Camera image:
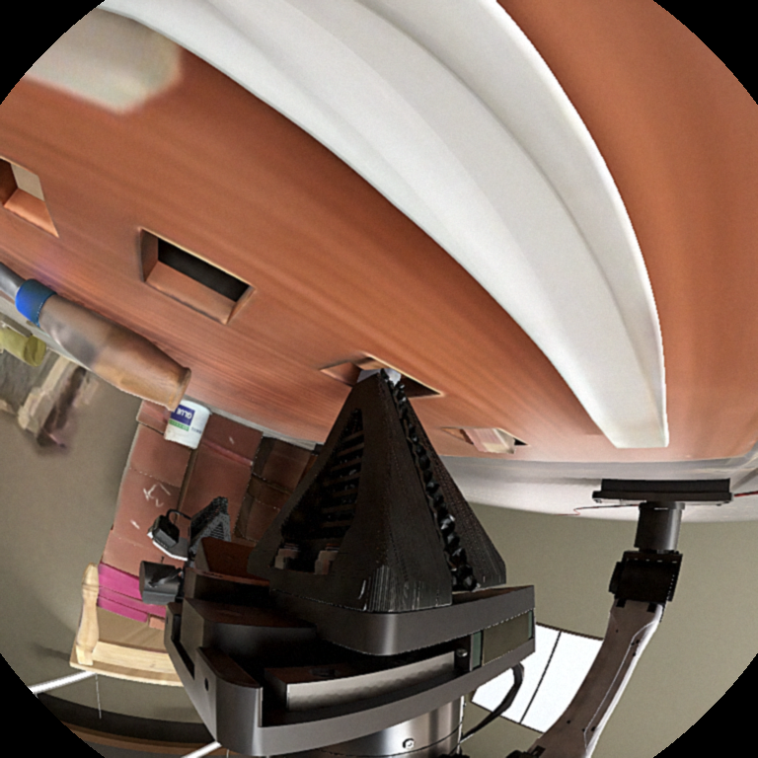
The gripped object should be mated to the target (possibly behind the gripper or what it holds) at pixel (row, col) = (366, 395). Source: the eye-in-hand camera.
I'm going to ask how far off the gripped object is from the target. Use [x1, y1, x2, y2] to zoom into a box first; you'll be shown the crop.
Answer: [290, 240, 480, 430]
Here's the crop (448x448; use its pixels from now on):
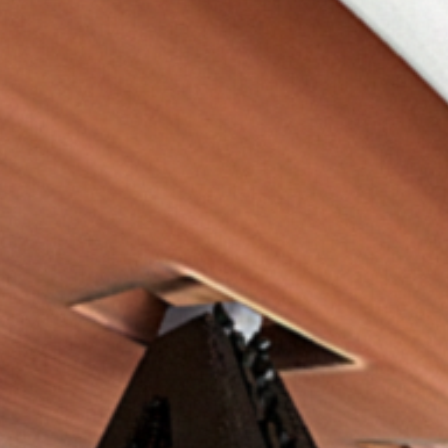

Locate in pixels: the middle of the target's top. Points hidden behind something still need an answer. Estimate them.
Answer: [249, 297]

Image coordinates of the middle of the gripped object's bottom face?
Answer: [215, 310]

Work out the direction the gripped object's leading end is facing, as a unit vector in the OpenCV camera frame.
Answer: [0.32, -0.91, 0.25]

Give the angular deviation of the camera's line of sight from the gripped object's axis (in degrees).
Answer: 74

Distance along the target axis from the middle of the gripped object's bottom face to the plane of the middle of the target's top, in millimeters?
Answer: 3.7 mm

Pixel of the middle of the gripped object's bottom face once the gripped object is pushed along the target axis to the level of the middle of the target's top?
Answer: [221, 289]

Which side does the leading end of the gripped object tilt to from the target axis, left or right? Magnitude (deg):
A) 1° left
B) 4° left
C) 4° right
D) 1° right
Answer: C

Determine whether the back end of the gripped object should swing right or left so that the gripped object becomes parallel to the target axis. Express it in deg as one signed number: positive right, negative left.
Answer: 4

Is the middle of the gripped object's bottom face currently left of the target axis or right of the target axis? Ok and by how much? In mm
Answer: 4.8 mm left
